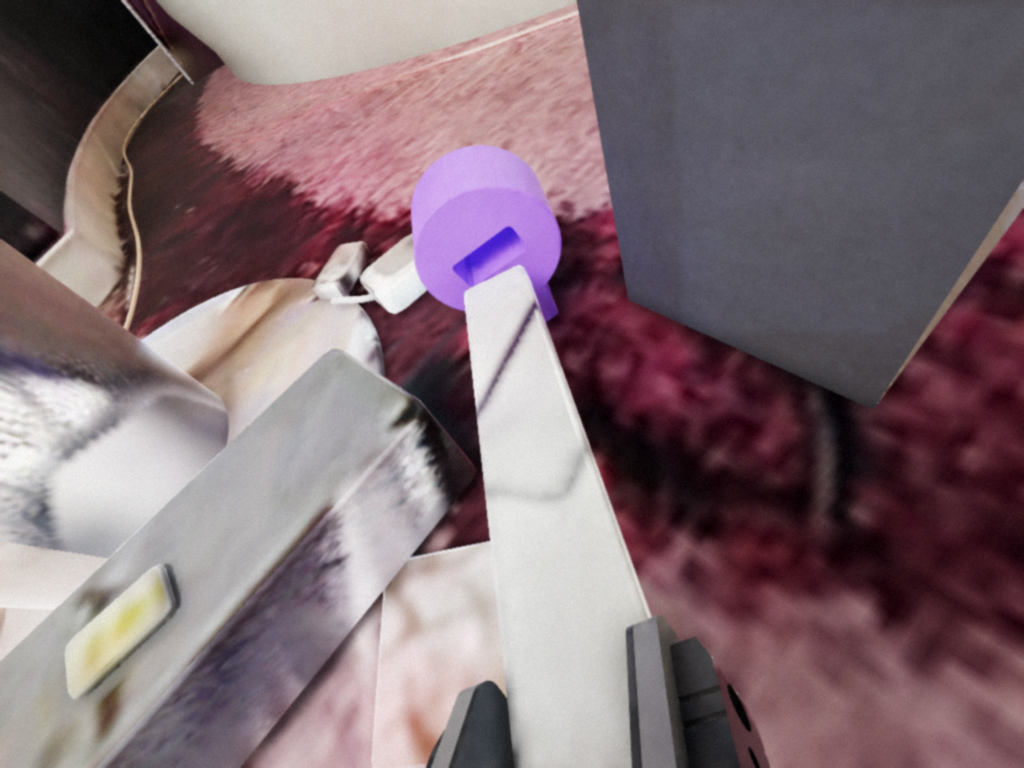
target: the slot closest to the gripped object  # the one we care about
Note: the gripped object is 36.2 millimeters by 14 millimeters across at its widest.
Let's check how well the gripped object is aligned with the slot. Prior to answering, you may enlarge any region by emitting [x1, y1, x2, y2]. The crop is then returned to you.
[300, 140, 650, 490]
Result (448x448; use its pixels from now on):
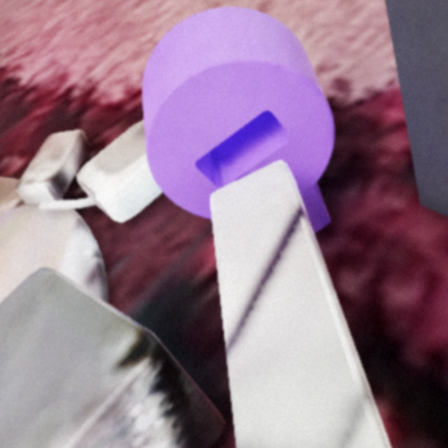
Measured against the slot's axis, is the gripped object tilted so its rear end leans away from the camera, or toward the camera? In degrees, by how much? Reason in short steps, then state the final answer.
Leading end at (251, 187)
50 mm back along its center line: (266, 252)
If it were straight, that would be at (272, 272)
The difference has a component of 18.7 px toward the camera
At about 1.81 px/mm, that's 18.7 / 1.81 = 10.3 mm
Its rear end leans asin(10.3 / 50) = 12° that way, so its leading end points away from the camera
=> Toward, 12°
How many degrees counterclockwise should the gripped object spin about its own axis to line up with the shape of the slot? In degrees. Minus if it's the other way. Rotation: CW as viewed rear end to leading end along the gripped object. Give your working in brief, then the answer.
Across its leading end, its midline runs from (216, 204) to (288, 169)
Matched to the slot, that would run from (221, 210) to (284, 163)
So it's rolled about 12° clockwise
=> 12
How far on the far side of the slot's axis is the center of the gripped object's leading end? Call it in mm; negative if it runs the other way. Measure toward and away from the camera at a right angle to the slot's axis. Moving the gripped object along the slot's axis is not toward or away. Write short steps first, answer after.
Leading end at (251, 187), slot at (242, 151)
Gap along the axis ≈ 19.5 mm
Pushed straight in, it lands at (245, 159)
Its miss has a component of 8.6 px away from the camera
Scale that way ≈ 1.85 px/mm
Offset = 8.6 / 1.85 = 4.6 mm
=> 4.6
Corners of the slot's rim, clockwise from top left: (192, 163), (268, 108), (293, 138), (220, 189)
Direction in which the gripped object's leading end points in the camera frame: [-0.14, -0.64, 0.75]
